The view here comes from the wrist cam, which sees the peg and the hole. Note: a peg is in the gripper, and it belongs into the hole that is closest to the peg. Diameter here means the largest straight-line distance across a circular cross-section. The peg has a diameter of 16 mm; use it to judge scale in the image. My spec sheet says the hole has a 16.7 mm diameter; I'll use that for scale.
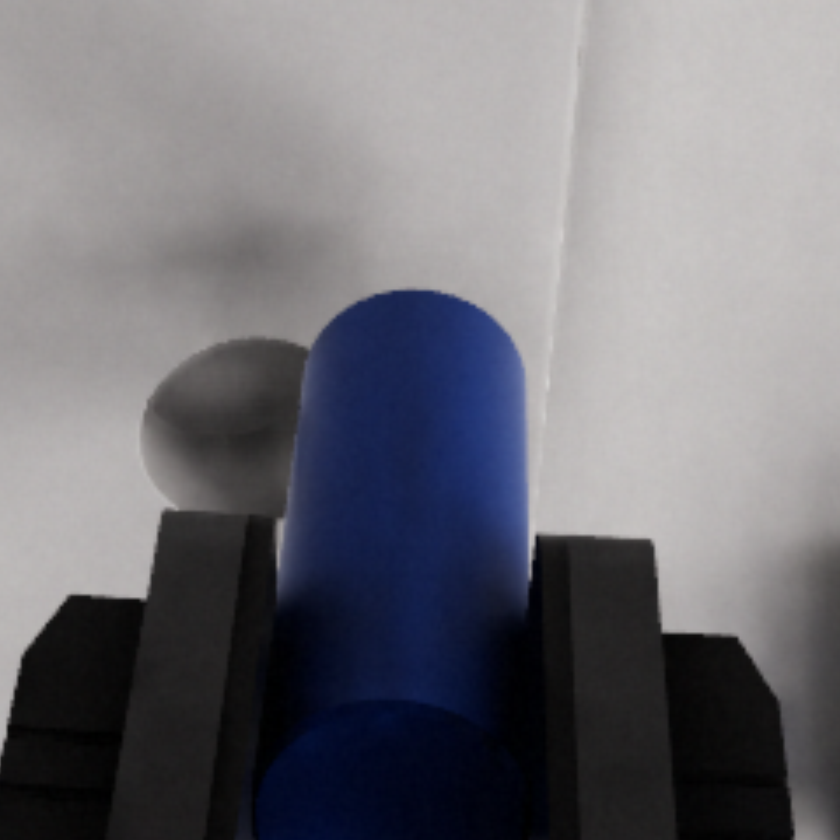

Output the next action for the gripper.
Tilt the peg's back end 12° to the right and 4° away from the viewer, pivoting on its leading end. Move the peg 12.9 mm to the left and 7.4 mm away from the viewer. Then push it straight in.

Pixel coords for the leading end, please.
(414, 384)

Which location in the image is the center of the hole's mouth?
(249, 434)

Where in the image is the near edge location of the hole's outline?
(219, 344)

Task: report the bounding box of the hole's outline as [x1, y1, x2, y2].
[140, 340, 355, 526]

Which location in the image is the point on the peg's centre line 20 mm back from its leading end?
(405, 536)

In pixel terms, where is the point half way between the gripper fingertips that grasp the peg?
(396, 713)

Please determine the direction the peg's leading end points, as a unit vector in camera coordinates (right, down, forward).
[0.06, -0.50, 0.87]

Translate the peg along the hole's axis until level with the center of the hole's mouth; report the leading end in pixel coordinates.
(386, 305)

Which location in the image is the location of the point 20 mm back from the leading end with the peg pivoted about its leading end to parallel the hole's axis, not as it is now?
(470, 537)

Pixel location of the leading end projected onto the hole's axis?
(270, 518)
